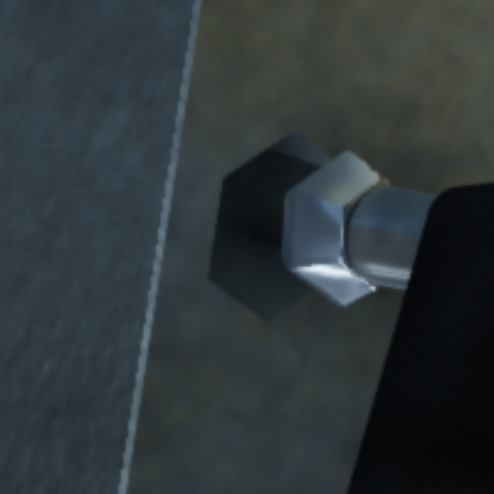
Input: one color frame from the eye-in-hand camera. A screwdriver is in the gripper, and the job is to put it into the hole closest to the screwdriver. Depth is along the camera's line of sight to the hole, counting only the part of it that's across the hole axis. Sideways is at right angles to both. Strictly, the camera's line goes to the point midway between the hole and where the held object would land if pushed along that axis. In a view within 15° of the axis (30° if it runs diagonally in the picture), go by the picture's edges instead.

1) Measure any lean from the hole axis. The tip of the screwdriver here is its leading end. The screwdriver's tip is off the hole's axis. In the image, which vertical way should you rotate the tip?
Up
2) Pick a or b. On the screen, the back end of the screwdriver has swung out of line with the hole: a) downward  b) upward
b
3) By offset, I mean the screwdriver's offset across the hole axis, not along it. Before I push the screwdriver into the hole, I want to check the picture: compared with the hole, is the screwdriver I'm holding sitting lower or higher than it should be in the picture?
higher
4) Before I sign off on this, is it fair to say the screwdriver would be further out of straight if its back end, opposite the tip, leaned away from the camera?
No
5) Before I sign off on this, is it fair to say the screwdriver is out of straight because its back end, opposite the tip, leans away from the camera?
No
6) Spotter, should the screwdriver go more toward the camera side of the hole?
No
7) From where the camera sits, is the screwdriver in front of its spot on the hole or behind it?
in front
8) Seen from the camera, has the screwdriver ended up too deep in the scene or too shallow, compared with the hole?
Too shallow
